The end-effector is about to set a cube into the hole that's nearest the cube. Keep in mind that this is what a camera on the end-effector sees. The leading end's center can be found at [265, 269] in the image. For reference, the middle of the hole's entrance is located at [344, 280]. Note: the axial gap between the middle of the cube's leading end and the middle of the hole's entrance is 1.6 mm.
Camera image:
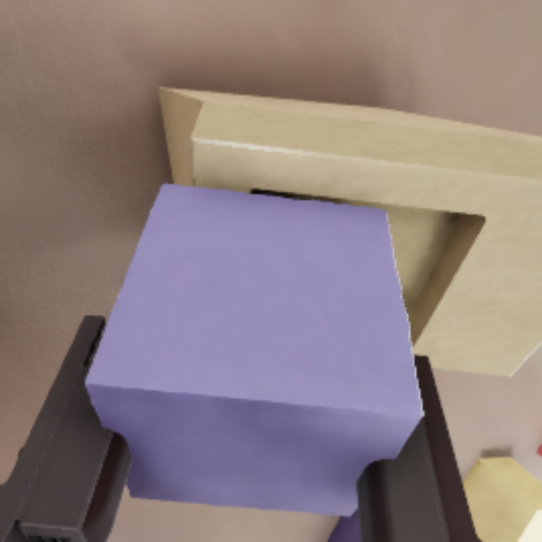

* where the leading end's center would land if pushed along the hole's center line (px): [266, 265]

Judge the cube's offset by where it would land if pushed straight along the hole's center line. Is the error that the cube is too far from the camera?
No

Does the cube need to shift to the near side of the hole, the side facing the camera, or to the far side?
far

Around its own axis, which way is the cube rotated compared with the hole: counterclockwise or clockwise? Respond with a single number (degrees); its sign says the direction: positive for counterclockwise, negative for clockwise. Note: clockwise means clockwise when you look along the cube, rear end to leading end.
0
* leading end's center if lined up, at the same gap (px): [344, 284]
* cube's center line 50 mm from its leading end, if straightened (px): [249, 425]
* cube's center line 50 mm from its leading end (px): [250, 425]
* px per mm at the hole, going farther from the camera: 2.2
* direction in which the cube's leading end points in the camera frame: [0.07, -0.71, 0.70]
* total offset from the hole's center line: 25.2 mm
